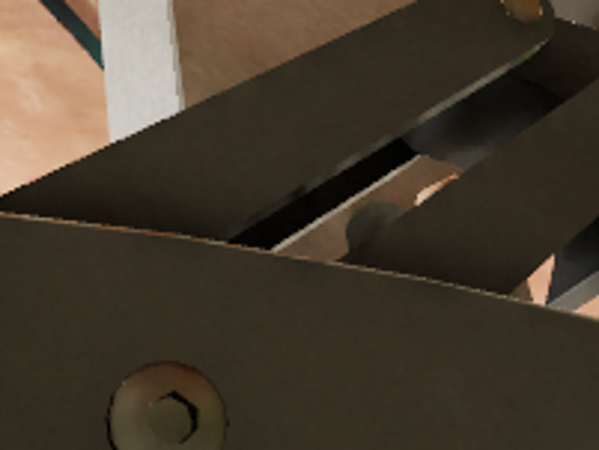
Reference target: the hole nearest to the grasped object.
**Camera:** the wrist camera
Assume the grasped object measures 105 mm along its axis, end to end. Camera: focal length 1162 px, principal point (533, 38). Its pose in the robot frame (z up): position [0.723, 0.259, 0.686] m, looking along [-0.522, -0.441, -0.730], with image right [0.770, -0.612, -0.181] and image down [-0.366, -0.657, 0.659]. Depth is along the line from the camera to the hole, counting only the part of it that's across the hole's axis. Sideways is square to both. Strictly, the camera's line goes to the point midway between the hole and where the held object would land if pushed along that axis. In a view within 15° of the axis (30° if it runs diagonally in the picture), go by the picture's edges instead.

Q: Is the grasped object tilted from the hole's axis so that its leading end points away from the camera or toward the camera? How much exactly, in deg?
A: Toward, 7°

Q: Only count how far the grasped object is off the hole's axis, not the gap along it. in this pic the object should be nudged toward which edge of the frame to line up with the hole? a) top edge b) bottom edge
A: a

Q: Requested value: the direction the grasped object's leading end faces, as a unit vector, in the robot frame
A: [-0.96, -0.27, 0.11]

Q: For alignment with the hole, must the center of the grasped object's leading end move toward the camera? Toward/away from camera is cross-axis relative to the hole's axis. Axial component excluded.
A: No

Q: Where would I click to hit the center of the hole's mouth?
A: (388, 242)

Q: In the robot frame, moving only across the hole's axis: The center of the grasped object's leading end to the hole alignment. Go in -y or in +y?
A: +y

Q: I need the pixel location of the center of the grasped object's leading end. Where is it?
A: (446, 228)

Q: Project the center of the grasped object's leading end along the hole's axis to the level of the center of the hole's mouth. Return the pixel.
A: (397, 274)

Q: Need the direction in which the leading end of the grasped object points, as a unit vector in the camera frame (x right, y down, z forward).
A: [-0.59, 0.60, 0.54]

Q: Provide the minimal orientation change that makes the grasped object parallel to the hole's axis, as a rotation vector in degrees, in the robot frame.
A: [2, -6, 3]

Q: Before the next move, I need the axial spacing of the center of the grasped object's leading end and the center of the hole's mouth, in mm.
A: 11.3 mm

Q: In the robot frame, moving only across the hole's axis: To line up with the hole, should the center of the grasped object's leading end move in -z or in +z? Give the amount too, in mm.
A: -z, 3.2 mm
